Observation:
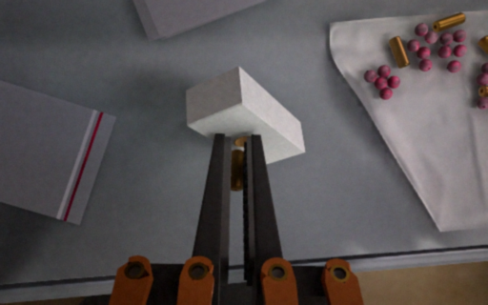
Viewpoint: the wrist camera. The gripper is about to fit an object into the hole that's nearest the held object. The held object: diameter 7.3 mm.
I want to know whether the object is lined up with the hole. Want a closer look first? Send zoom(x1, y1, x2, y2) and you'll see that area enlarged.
zoom(180, 100, 280, 200)
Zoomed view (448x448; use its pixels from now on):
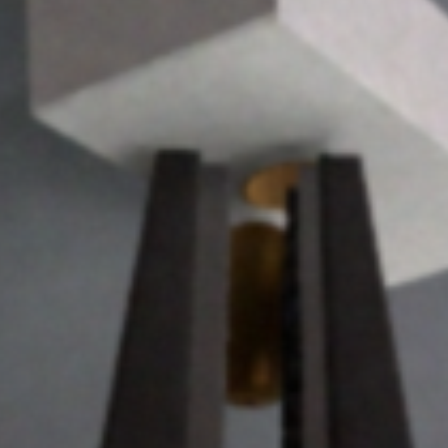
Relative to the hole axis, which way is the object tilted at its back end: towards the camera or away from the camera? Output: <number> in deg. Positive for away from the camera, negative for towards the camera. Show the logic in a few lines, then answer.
If it were straight, the object would be seen about 65° from end-on
It's seen about 70° from end-on
Its back end leans 70 - 65 = 5° away from the camera, so its leading end points towards the camera
Answer: 5
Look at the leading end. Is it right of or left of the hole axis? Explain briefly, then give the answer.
Leading end at [258, 230], hole at [297, 186]
Gap along the axis ≈ 3.5 mm
Pushed straight in, it lands at [256, 201]
Its miss has a component of 42.7 px left
Scale that way ≈ 9.09 px/mm
Offset = 42.7 / 9.09 = 4.7 mm
Answer: left
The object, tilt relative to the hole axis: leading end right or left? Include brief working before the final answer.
Leading end at [258, 230]
10 mm back along its center line: [252, 317]
If it were straight, that would be at [265, 314]
The difference has a component of 13.1 px left
At about 9.29 px/mm, that's 13.1 / 9.29 = 1.4 mm
Its back end leans asin(1.4 / 10) = 8° that way, so its leading end points right
Answer: right
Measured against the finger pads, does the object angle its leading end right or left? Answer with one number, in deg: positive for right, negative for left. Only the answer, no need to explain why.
3
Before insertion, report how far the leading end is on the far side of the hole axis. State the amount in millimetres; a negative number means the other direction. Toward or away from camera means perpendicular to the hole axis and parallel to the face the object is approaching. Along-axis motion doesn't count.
2.8
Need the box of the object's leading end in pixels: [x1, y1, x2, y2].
[225, 218, 291, 241]
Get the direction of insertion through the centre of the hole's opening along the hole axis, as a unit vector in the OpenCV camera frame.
[-0.08, -0.91, 0.41]
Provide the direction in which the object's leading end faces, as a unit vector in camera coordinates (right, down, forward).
[0.06, -0.94, 0.34]
